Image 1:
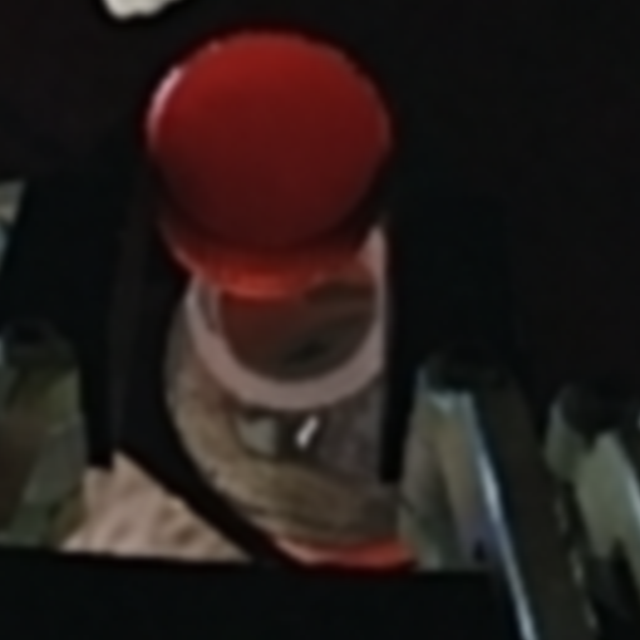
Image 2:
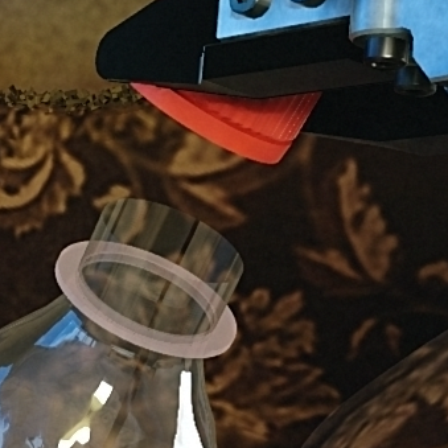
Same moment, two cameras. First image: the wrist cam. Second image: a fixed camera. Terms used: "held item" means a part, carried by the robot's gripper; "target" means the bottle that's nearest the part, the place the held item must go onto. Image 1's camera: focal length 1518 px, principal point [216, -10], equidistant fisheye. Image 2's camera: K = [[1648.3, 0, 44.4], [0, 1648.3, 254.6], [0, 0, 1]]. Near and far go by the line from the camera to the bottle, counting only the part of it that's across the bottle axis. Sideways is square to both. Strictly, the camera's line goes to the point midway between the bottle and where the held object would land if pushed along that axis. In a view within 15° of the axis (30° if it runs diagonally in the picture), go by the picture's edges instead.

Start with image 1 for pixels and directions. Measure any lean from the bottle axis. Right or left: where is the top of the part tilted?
right
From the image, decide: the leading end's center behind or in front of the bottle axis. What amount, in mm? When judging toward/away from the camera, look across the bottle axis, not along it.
behind, 6.0 mm
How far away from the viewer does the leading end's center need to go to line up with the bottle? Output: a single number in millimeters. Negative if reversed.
-6.0
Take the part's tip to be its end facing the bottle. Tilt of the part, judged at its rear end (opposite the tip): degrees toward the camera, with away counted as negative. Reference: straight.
5°
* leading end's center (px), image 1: [266, 185]
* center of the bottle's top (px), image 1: [294, 300]
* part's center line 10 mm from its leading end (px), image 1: [267, 158]
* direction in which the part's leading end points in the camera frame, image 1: [0.02, 0.45, 0.89]
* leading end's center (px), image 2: [199, 111]
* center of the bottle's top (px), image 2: [148, 292]
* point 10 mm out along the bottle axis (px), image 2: [171, 243]
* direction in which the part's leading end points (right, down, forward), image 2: [-0.49, 0.81, 0.32]
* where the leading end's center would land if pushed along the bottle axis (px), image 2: [129, 268]
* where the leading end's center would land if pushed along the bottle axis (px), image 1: [301, 253]
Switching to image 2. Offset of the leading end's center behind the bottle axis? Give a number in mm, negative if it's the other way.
+5.6
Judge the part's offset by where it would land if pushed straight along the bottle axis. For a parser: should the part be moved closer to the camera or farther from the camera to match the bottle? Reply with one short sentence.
It should be moved closer to the camera.
